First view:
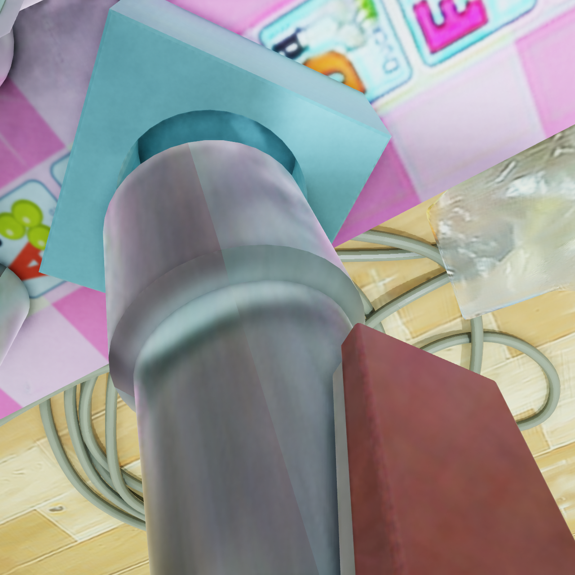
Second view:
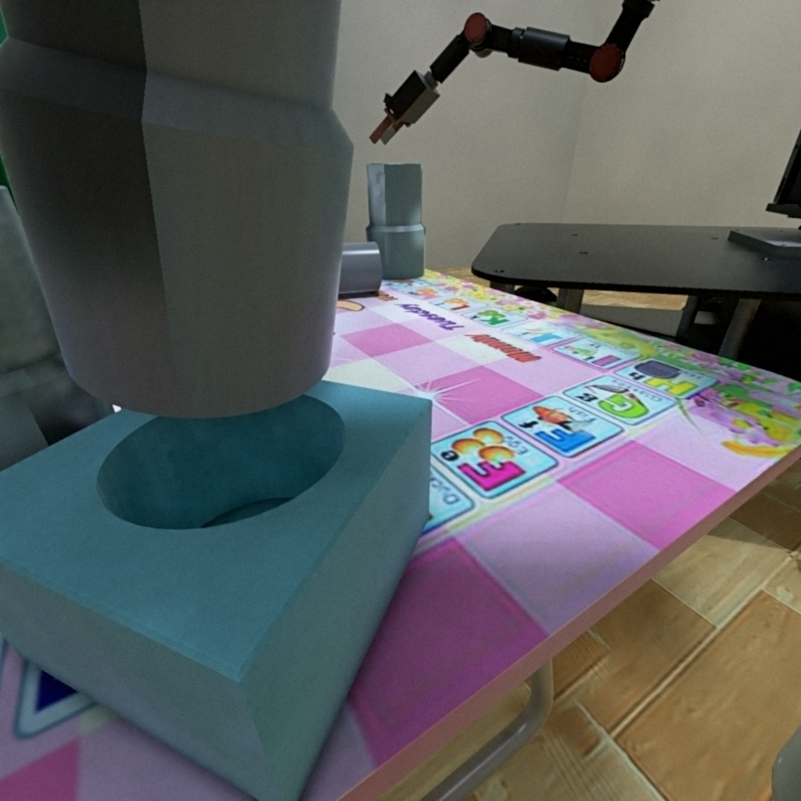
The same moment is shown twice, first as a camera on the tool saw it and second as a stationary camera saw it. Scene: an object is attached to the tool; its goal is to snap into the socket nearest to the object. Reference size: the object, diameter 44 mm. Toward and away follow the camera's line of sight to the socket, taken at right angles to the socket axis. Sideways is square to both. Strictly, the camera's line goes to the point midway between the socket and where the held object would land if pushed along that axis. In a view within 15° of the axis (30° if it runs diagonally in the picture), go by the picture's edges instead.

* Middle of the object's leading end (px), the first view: (209, 235)
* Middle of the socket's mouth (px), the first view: (213, 204)
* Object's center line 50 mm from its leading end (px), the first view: (261, 413)
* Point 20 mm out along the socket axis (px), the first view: (209, 243)
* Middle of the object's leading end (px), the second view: (212, 345)
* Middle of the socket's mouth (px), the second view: (231, 443)
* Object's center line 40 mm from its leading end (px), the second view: (193, 81)
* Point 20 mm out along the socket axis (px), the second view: (208, 353)
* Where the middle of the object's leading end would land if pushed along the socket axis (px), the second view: (235, 436)
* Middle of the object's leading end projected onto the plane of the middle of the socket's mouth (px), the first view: (213, 195)

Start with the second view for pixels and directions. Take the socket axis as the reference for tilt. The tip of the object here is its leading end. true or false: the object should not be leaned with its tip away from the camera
true

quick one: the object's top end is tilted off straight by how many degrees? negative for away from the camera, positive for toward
+10°

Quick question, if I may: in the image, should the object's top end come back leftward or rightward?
It should come back 8° leftward.
